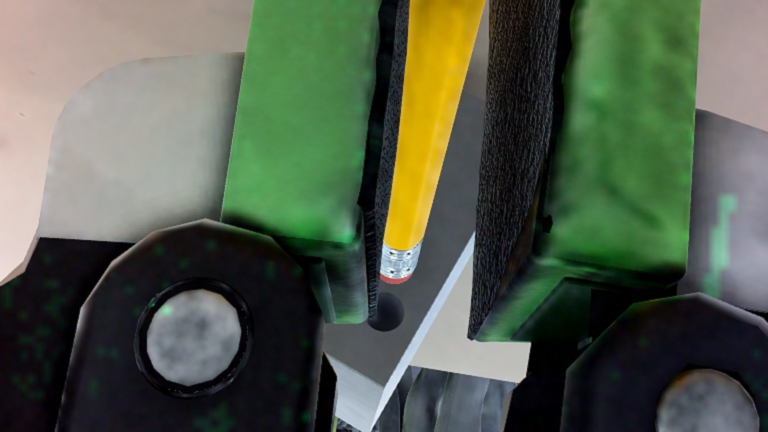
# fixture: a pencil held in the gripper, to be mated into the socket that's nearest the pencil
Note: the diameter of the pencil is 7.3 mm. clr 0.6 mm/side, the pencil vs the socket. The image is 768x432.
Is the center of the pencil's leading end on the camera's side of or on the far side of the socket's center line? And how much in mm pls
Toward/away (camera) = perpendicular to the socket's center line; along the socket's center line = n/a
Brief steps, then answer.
Leading end at (394, 267), socket at (383, 311)
Gap along the axis ≈ 30.9 mm
Pushed straight in, it lands at (381, 320)
Its miss has a component of 9.6 px towards the camera
Scale that way ≈ 4.68 px/mm
Offset = 9.6 / 4.68 = 2.1 mm
Answer: camera's side, 2.1 mm
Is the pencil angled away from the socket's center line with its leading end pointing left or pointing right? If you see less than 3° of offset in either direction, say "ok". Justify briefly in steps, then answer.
Leading end at (394, 267)
50 mm back along its center line: (423, 117)
If it were straight, that would be at (431, 116)
The difference has a component of 6.8 px left
At about 8.56 px/mm, that's 6.8 / 8.56 = 0.8 mm
Its rear end leans asin(0.8 / 50) = 1° that way, so its leading end points right
Answer: ok
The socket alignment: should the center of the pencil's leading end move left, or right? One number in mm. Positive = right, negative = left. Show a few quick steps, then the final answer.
Leading end at (394, 267), socket at (383, 311)
Gap along the axis ≈ 30.9 mm
Pushed straight in, it lands at (381, 320)
Its miss has a component of 0.7 px left
Scale that way ≈ 4.88 px/mm
Offset = 0.7 / 4.88 = 0.1 mm
Answer: +0.1
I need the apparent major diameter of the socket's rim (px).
41 px
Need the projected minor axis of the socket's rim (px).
39 px
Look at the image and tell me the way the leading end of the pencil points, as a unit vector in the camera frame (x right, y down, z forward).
[-0.06, 0.41, 0.91]
